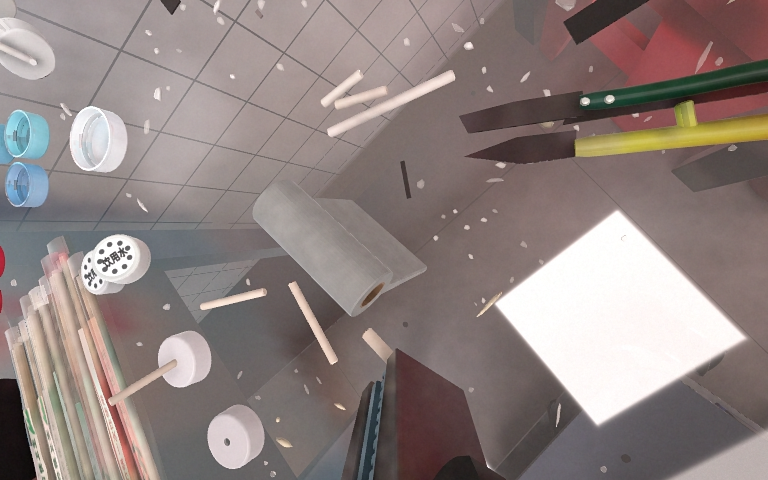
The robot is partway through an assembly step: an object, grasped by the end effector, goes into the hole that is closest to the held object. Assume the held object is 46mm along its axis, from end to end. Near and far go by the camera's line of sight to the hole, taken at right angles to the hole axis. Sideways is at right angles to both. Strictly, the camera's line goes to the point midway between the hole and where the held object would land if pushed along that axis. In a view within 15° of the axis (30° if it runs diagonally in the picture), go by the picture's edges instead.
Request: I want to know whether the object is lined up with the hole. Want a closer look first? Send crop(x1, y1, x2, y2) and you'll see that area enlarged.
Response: crop(310, 250, 440, 380)
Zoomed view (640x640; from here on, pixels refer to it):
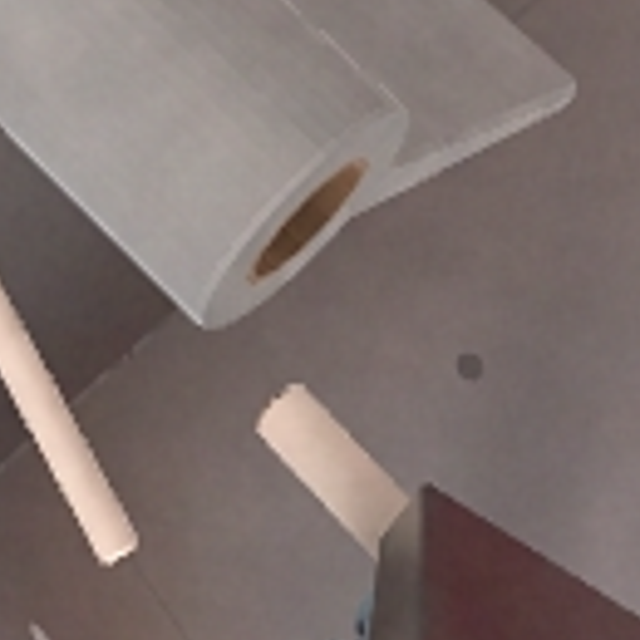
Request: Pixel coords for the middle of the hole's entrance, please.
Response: (308, 220)
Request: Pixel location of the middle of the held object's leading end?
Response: (276, 404)
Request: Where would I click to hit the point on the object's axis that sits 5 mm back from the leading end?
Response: (327, 458)
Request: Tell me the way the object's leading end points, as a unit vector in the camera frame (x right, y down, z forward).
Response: [-0.68, -0.61, 0.42]
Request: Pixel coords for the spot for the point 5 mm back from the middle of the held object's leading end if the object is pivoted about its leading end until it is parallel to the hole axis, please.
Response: (330, 458)
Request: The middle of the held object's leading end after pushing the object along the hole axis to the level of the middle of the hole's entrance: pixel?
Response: (207, 334)
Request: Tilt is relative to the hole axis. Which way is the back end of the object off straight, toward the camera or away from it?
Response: Toward the camera, by 8.3°.
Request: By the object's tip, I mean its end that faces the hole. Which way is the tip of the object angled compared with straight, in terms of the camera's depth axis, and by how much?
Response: Away from the camera, 8.3°
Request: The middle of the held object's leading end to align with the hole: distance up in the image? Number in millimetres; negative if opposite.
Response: 10.0
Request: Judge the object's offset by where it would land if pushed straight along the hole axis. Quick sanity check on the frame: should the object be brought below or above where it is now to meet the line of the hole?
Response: Above
